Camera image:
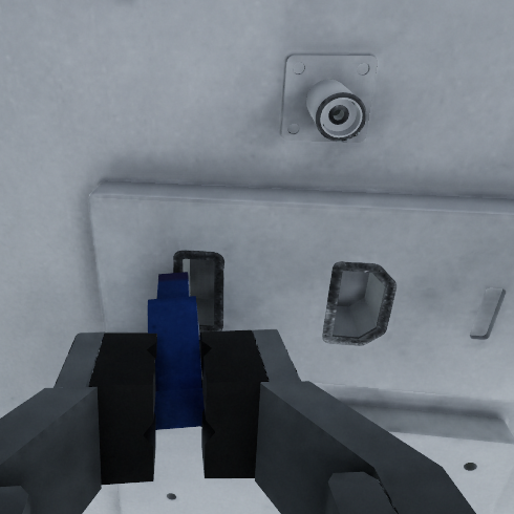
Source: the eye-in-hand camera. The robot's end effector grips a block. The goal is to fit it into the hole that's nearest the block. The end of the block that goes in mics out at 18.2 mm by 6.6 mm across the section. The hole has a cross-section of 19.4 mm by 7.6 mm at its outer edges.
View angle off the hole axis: 38°
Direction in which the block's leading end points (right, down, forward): [-0.06, -0.44, 0.90]
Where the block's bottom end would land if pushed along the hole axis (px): [180, 291]
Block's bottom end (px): [177, 304]
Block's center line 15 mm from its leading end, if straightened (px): [164, 353]
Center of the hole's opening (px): [198, 294]
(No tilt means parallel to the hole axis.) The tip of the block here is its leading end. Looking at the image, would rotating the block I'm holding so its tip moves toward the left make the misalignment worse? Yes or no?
Yes
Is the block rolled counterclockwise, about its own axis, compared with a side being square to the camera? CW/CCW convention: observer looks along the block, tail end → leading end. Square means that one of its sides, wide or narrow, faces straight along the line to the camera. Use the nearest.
Yes
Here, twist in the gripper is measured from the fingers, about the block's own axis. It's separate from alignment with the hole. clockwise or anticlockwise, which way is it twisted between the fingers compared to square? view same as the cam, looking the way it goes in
anticlockwise
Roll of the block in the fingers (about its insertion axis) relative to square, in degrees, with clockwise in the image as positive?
-6°
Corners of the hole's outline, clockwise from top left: [181, 258], [214, 260], [214, 327], [184, 324]
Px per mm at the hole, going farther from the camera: 3.4
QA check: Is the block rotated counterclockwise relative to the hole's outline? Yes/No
Yes
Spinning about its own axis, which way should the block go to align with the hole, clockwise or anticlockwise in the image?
It should go clockwise.
